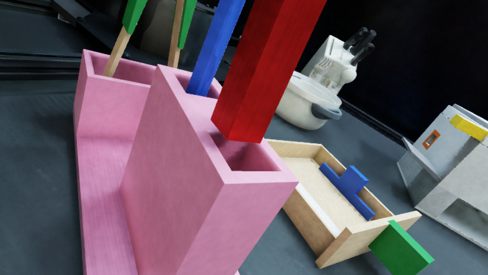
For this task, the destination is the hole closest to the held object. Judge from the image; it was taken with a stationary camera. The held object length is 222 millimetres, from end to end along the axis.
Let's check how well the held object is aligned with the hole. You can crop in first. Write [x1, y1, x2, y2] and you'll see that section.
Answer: [100, 0, 300, 200]
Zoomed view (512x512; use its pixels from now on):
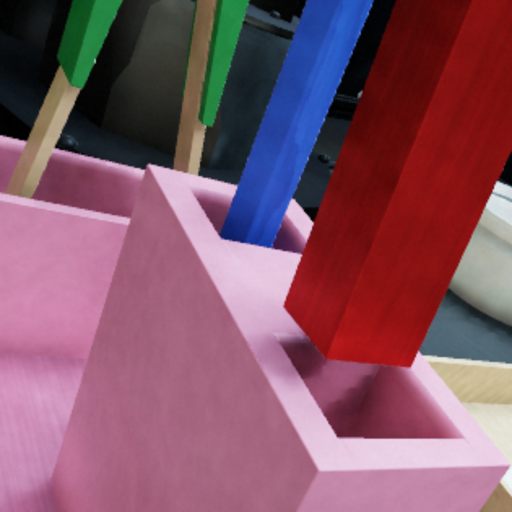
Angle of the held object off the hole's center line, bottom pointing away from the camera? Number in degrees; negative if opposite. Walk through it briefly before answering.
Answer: Bottom at [345, 337]
30 mm back along its center line: [428, 139]
If it were straight, that would be at [441, 147]
The difference has a component of 3.1 px away from the camera
At about 1.33 px/mm, that's 3.1 / 1.33 = 2.3 mm
Its upper end leans asin(2.3 / 30) = 4° that way, so its bottom points toward the camera
Answer: -4
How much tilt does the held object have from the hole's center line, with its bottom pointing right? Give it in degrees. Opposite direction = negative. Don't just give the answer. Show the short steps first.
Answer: Bottom at [345, 337]
30 mm back along its center line: [428, 139]
If it were straight, that would be at [441, 147]
The difference has a component of 16.0 px left
At about 7.78 px/mm, that's 16.0 / 7.78 = 2.1 mm
Its upper end leans asin(2.1 / 30) = 4° that way, so its bottom points right
Answer: 4
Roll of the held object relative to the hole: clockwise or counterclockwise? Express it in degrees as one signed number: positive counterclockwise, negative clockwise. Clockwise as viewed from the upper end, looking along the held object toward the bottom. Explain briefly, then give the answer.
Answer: Across its bottom, its midline runs from [302, 332] to [386, 342]
Matched to the hole, that would run from [302, 332] to [385, 342]
So it's rolled about 1° clockwise
Answer: -1
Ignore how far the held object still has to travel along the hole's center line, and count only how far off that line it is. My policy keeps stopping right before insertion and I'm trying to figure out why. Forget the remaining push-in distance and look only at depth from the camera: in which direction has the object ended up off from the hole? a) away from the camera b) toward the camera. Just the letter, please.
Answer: a
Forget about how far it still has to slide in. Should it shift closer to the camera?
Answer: Yes
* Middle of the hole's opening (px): [368, 385]
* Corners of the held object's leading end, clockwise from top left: [281, 307], [363, 319], [411, 369], [325, 360]
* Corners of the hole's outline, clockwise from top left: [277, 334], [391, 346], [461, 436], [339, 435]
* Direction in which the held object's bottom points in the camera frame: [-0.37, 0.85, 0.37]
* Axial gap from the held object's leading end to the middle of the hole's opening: 4.5 mm
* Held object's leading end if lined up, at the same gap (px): [381, 361]
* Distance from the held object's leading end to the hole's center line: 6.3 mm
